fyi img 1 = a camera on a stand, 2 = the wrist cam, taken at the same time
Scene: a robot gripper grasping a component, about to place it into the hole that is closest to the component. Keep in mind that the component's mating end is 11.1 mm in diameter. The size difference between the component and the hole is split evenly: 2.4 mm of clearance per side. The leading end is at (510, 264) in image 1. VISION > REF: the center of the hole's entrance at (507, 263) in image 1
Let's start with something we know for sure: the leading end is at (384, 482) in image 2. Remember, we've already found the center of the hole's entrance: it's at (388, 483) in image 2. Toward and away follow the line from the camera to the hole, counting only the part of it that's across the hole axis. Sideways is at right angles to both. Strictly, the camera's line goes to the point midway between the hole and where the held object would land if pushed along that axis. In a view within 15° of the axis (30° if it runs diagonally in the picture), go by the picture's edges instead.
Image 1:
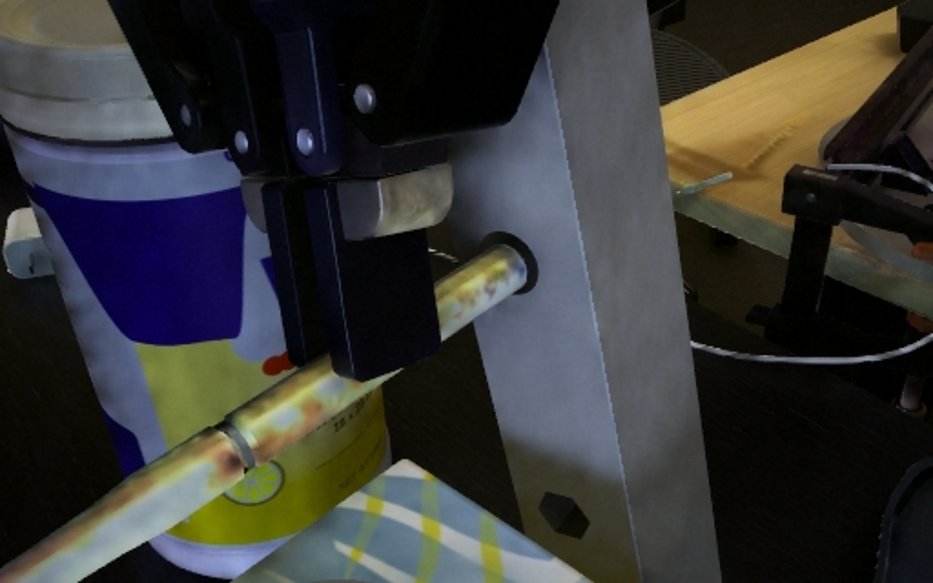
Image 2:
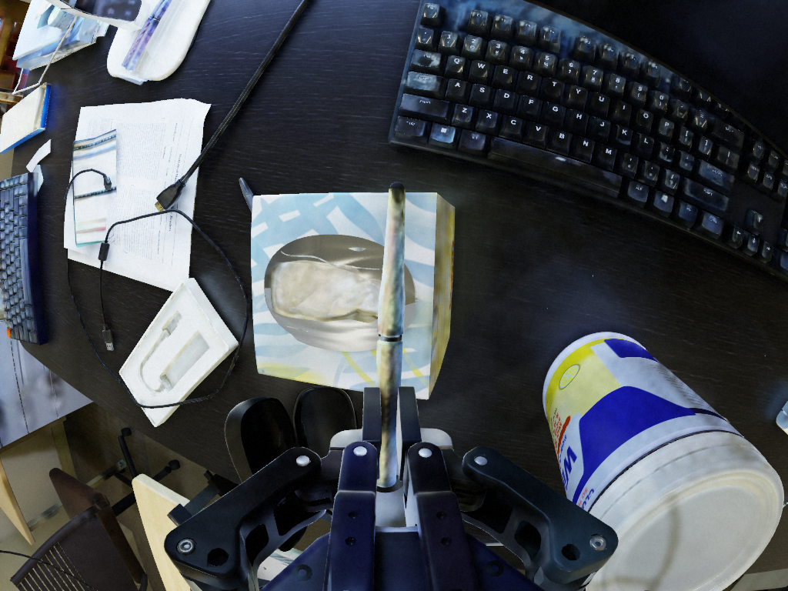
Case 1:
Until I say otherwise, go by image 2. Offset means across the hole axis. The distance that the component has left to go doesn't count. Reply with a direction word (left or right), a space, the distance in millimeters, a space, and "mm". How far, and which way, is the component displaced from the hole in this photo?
left 1.7 mm
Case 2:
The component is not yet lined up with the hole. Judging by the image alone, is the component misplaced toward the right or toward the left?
Toward the left
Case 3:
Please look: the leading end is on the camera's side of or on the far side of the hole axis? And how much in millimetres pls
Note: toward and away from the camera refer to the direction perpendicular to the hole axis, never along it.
camera's side, 0.2 mm
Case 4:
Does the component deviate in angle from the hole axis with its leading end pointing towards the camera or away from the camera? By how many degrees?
away, 1°
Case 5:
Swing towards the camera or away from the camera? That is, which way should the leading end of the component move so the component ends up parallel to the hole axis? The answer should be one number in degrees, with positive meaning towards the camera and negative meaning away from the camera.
1
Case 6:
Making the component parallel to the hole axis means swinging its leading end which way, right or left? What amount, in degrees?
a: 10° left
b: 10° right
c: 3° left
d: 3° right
b
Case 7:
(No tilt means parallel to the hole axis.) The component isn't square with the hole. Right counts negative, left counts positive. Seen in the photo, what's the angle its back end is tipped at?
-10°
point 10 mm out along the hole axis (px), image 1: (483, 284)
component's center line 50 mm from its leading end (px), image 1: (339, 377)
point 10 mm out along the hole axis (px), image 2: (385, 466)
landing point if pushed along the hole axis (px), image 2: (384, 484)
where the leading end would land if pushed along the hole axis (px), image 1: (513, 262)
